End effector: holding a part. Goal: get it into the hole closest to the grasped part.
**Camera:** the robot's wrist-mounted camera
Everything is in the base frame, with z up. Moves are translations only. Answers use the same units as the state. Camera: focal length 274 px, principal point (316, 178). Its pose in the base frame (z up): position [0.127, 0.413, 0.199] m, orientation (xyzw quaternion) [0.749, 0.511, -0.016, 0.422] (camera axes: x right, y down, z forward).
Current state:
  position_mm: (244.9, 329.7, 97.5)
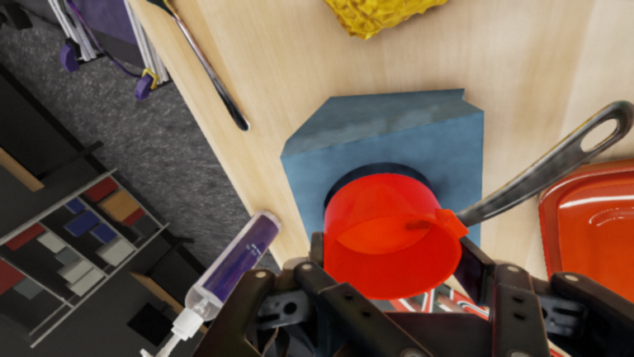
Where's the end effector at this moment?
(244.9, 329.7, 97.5)
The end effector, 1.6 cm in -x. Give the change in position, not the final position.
(-16.0, 0.0, 0.0)
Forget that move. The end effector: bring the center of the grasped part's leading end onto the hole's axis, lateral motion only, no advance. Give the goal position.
(245.9, 329.8, 97.5)
